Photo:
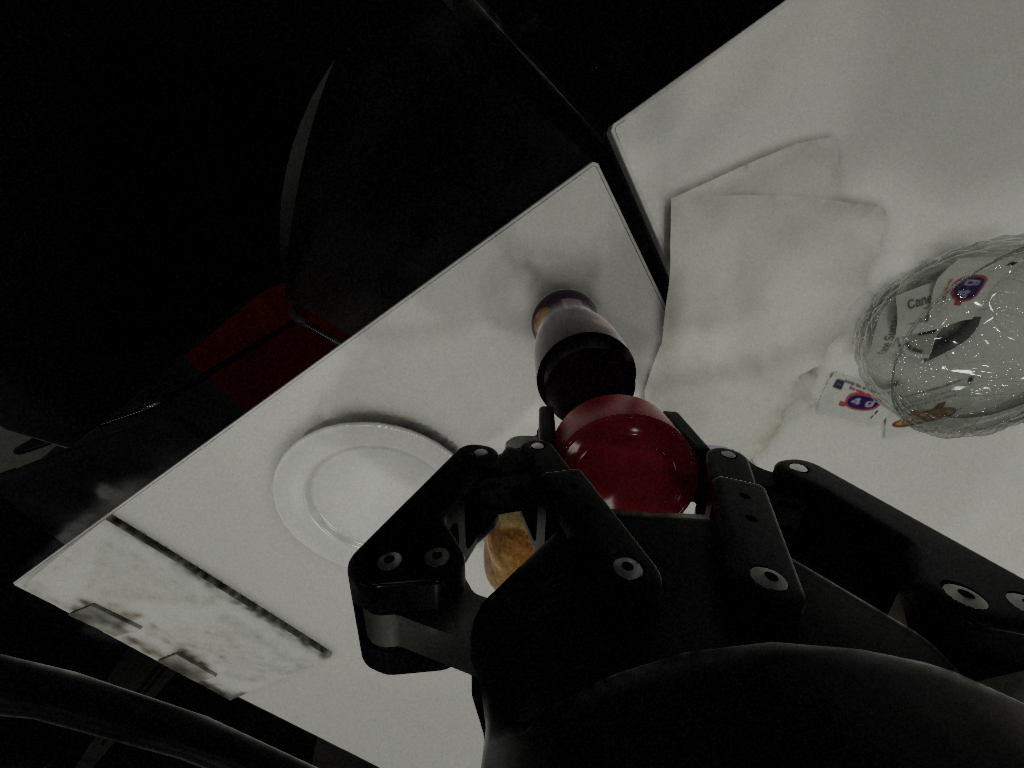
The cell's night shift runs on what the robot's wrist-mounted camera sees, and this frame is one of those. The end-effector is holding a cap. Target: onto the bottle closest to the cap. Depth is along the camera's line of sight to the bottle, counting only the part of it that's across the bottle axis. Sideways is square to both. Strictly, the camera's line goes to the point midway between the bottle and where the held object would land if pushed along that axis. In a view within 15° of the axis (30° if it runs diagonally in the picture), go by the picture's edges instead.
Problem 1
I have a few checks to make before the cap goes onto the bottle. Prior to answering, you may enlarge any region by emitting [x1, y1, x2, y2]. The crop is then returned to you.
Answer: [440, 290, 700, 550]
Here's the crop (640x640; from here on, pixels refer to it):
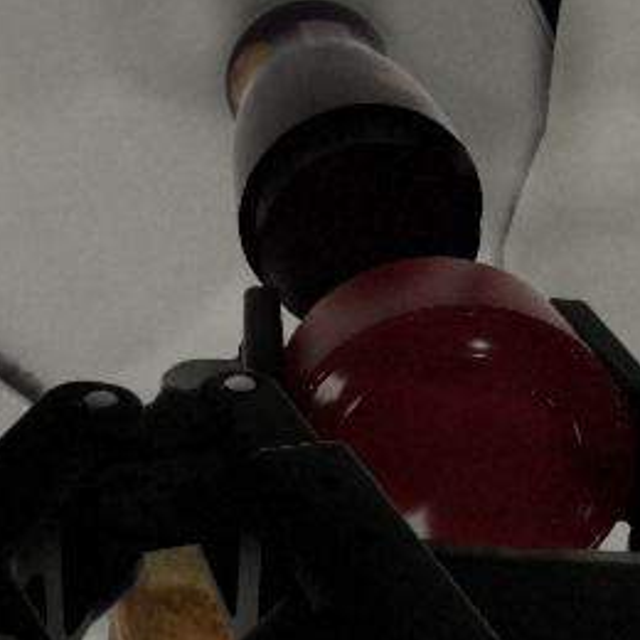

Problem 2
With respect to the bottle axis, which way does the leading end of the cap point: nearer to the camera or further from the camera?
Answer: further

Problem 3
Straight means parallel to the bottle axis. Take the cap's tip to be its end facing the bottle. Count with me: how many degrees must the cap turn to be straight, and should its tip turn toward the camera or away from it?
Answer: 10.3 degrees, toward the camera.

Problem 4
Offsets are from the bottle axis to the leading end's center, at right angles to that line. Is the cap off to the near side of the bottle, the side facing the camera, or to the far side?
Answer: far

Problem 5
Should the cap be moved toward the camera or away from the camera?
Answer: toward the camera
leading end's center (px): x=426, y=399
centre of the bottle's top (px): x=369, y=245
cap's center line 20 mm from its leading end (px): x=452, y=465
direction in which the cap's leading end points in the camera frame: [0.08, -0.30, 0.95]
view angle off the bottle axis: 29.7°

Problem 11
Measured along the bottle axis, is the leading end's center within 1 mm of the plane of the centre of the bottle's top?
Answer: no
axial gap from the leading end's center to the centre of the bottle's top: 33 mm
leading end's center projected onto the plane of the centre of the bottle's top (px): x=387, y=295
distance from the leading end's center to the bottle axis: 12 mm
